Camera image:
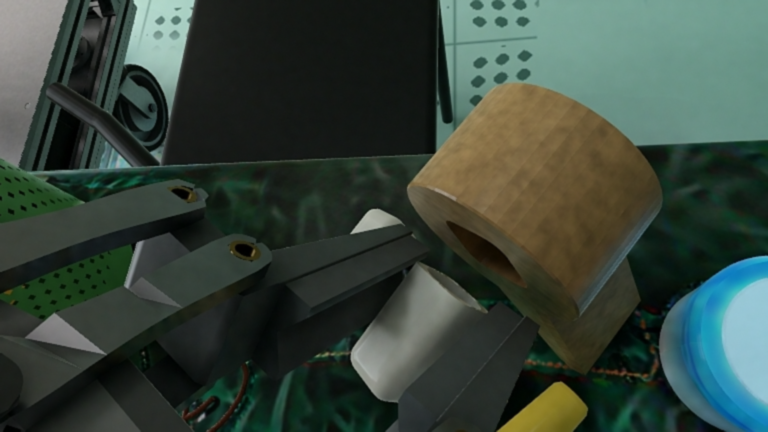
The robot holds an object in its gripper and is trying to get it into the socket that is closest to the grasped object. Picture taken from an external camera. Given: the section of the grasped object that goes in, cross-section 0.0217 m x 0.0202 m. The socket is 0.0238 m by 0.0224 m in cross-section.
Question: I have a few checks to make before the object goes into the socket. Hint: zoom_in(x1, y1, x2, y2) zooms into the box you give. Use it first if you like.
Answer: zoom_in(320, 180, 570, 430)
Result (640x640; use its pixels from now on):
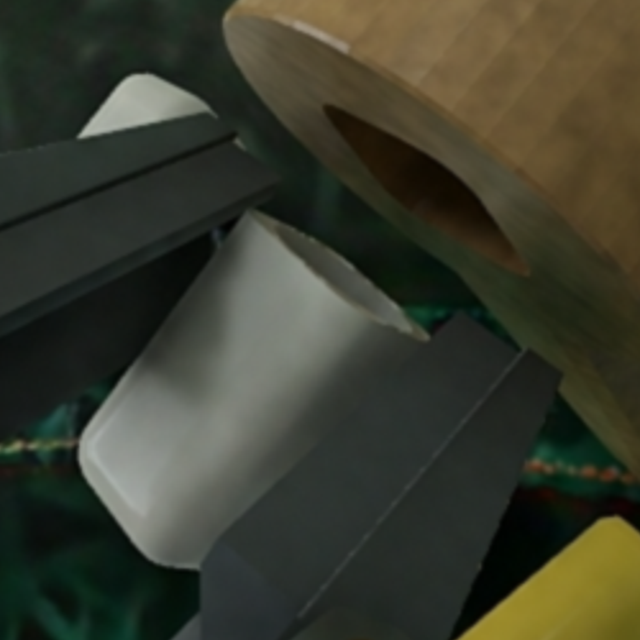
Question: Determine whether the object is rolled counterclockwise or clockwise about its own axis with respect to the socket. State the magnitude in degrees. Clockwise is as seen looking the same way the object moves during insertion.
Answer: Clockwise, 7 deg
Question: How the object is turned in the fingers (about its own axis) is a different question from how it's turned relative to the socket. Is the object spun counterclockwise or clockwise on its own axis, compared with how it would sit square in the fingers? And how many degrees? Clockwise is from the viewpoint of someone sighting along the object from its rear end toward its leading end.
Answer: Counterclockwise, 22 deg
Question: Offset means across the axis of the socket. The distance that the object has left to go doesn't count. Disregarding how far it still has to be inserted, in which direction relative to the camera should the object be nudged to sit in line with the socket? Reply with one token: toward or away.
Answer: toward
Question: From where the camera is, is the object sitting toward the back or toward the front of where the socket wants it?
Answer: back
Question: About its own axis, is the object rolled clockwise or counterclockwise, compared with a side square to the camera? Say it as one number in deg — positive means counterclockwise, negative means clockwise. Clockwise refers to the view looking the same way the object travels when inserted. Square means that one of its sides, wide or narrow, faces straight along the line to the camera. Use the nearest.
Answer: 32
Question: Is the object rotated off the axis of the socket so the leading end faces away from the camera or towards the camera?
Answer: Towards
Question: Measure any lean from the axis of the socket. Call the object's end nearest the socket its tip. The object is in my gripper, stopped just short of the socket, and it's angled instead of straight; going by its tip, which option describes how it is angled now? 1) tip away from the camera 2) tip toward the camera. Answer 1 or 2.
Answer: 2
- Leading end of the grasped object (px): (342, 274)
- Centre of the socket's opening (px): (424, 189)
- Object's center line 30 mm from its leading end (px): (182, 491)
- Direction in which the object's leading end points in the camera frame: [0.58, -0.81, -0.10]
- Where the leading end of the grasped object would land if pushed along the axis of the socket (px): (410, 190)
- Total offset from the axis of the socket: 5 mm
